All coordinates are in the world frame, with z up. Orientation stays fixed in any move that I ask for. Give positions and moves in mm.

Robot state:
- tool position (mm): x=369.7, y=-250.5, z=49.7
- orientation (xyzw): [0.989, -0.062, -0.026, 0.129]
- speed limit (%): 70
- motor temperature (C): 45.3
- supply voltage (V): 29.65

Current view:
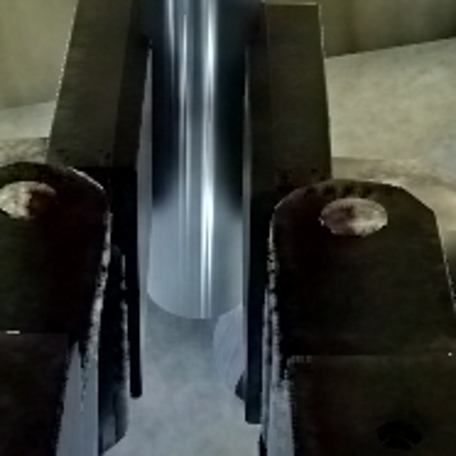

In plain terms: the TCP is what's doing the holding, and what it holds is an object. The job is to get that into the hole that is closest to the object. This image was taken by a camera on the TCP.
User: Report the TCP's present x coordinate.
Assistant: 369.7 mm

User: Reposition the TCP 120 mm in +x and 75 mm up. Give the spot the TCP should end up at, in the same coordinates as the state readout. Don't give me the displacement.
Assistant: x=489.7, y=-250.5, z=124.7
